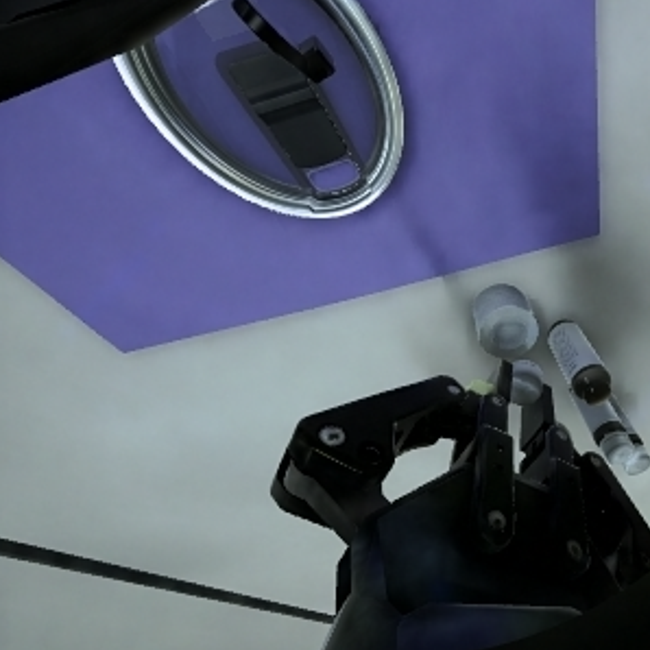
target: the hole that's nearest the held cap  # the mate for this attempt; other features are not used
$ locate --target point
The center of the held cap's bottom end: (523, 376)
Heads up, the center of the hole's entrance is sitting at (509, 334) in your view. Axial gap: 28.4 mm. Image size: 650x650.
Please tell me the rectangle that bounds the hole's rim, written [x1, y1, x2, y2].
[490, 317, 527, 349]
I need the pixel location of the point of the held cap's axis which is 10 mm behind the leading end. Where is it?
(523, 386)
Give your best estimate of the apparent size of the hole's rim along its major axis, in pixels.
38 px
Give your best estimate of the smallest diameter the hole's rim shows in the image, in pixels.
31 px
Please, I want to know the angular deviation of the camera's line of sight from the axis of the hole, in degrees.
34°
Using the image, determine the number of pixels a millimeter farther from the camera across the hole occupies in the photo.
1.4
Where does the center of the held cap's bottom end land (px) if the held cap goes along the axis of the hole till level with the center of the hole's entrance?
(513, 347)
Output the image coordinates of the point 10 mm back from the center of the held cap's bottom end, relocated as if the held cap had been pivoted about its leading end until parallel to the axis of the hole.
(527, 388)
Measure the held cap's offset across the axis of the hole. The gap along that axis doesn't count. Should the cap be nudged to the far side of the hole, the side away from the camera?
No
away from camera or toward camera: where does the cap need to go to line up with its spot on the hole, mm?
toward camera, 10.3 mm
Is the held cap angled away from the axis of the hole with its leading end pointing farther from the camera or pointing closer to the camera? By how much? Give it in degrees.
farther, 12°
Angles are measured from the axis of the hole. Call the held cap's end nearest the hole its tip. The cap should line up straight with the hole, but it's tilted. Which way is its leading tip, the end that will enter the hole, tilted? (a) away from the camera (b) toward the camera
a
